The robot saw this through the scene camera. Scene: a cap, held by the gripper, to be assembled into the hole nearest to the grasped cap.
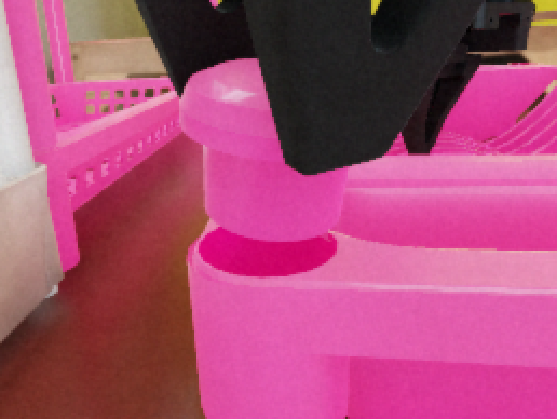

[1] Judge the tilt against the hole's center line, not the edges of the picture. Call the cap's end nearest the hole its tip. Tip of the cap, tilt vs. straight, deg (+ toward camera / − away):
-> -9.2°
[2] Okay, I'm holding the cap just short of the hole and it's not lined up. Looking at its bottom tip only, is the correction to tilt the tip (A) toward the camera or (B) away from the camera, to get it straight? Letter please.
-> A
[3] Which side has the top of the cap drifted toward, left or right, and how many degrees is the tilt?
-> Right, 5.8°
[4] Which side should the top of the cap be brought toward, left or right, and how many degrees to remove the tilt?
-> Left, 5.8°
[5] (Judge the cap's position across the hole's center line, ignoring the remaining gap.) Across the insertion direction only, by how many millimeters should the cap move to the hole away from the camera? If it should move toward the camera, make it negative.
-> +1.8 mm
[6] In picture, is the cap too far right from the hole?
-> Yes
